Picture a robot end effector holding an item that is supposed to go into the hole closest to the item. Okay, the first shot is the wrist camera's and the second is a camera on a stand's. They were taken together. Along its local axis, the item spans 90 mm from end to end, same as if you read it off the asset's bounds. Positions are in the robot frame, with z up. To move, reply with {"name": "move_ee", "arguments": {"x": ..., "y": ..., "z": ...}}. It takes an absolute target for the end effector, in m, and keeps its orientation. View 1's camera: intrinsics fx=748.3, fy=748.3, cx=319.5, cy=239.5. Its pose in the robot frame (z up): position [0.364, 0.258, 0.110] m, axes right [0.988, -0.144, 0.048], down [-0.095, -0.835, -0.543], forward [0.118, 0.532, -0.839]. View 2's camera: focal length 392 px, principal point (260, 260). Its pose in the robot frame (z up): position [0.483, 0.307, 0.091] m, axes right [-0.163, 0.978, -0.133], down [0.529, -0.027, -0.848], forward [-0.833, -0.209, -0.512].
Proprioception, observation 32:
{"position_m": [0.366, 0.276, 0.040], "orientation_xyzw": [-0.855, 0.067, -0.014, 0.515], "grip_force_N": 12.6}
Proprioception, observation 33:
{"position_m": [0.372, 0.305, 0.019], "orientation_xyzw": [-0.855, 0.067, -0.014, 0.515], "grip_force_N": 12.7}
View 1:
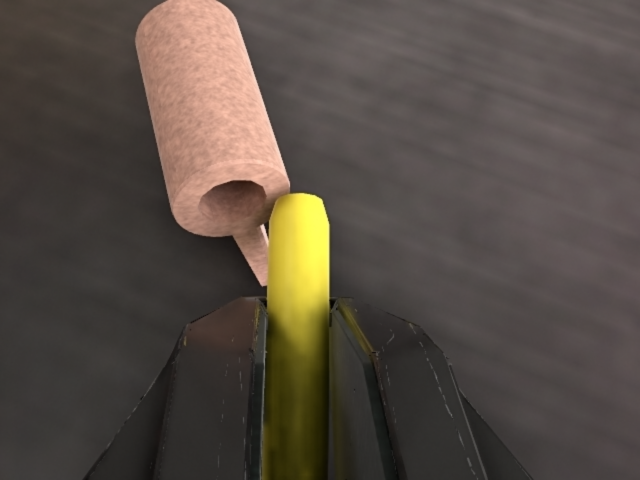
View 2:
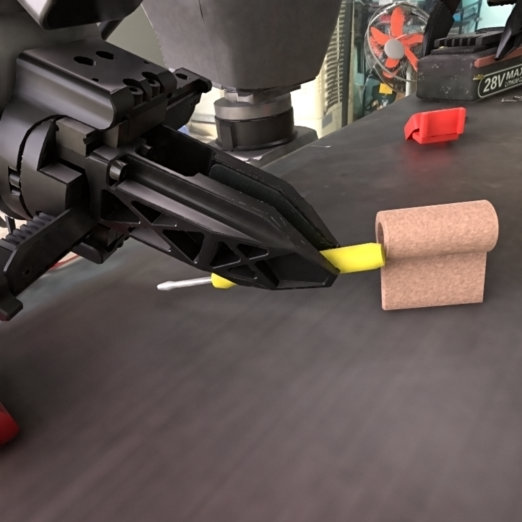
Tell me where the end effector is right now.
[0.372, 0.305, 0.019]
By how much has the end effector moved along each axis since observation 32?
[0.006, 0.029, -0.021]
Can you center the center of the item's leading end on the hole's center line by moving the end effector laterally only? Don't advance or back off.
{"name": "move_ee", "arguments": {"x": 0.363, "y": 0.304, "z": 0.020}}
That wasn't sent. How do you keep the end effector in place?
{"name": "move_ee", "arguments": {"x": 0.372, "y": 0.305, "z": 0.019}}
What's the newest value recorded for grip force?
12.7 N
